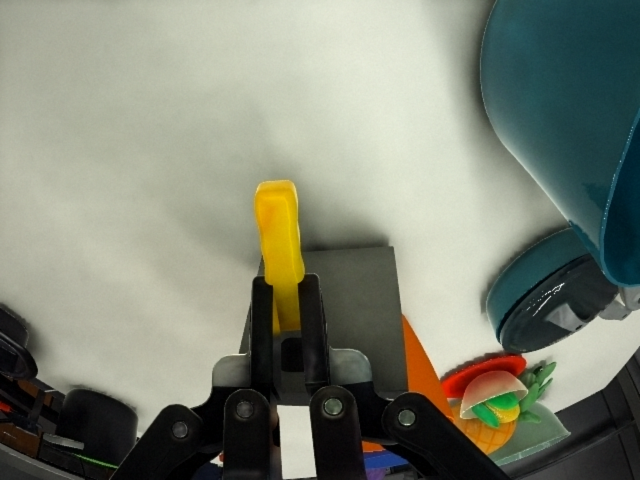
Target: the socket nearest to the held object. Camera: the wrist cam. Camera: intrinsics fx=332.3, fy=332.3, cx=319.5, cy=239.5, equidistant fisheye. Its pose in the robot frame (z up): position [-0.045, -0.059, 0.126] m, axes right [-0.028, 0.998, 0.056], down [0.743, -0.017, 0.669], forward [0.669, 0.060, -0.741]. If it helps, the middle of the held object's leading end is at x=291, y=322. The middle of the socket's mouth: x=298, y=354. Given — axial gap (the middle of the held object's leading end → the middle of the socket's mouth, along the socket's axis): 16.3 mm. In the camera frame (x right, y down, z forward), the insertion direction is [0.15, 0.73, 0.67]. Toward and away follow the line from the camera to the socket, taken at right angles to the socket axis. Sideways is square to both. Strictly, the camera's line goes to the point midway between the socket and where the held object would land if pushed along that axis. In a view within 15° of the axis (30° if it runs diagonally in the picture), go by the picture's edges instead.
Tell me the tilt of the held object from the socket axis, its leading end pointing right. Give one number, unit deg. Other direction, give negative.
-10.2
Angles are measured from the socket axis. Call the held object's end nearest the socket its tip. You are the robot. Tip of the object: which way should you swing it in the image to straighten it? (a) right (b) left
a
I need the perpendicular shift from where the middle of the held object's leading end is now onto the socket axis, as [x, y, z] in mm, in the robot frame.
[0.1, -0.8, 4.8]
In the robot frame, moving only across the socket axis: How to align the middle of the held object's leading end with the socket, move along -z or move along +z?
+z
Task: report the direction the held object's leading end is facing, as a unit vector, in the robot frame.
[0.98, 0.06, 0.21]
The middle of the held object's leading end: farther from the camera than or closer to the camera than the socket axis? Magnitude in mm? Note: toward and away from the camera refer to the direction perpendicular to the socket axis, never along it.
farther, 4.3 mm
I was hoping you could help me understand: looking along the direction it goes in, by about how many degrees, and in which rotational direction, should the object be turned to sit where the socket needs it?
8.1° clockwise
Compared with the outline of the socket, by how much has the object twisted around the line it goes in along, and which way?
Anticlockwise, 8.1°.
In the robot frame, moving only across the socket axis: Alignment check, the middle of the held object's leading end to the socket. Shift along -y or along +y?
-y
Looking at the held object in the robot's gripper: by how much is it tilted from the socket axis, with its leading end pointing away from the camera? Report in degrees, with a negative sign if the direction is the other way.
-9.6
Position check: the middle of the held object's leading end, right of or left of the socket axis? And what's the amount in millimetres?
right, 2.3 mm
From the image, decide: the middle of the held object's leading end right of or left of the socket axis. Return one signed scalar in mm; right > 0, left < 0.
2.3
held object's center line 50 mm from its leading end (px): x=276, y=195
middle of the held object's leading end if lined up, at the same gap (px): x=289, y=333
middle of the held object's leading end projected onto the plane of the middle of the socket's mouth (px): x=300, y=343
